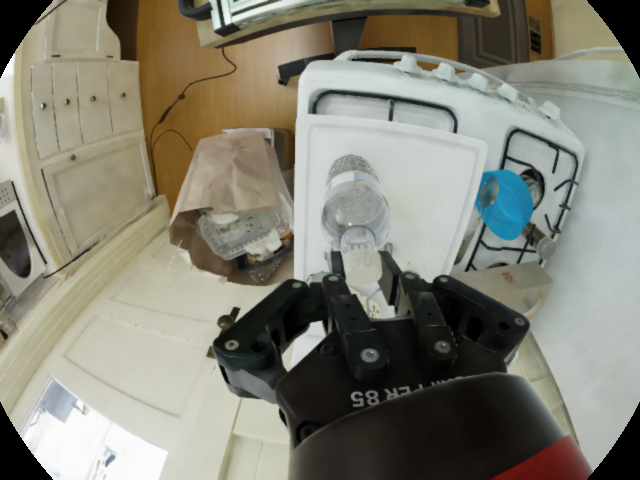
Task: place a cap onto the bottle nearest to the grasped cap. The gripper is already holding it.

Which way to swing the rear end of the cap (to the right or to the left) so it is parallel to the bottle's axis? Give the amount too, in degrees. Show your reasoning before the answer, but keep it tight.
Leading end at [360, 260]
10 mm back along its center line: [361, 273]
If it were straight, that would be at [360, 269]
The difference has a component of 0.4 px to the right
At about 1.55 px/mm, that's 0.4 / 1.55 = 0.3 mm
Its rear end leans asin(0.3 / 10) = 2° that way, so its leading end points to the left
So: 2° left
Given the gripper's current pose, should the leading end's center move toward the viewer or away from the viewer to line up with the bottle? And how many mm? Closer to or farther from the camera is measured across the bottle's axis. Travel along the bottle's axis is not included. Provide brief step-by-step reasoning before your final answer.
Leading end at [360, 260], bottle at [358, 249]
Gap along the axis ≈ 12.4 mm
Pushed straight on, it lands at [359, 250]
Its miss has a component of 0.3 px away from the viewer
Scale that way ≈ 1.18 px/mm
Offset = 0.3 / 1.18 = 0.3 mm
So: 0.3 mm toward
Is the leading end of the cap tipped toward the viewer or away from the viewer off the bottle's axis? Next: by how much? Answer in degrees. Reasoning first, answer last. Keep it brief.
Leading end at [360, 260]
10 mm back along its center line: [361, 273]
If it were straight, that would be at [360, 269]
The difference has a component of 4.8 px away from the viewer
At about 1.22 px/mm, that's 4.8 / 1.22 = 3.9 mm
Its rear end leans asin(3.9 / 10) = 23° that way, so its leading end points toward the viewer
So: 23° toward
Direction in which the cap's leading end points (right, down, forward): [-0.01, -0.80, 0.60]
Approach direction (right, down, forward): [0.09, -0.51, 0.86]
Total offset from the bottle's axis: 0.6 mm
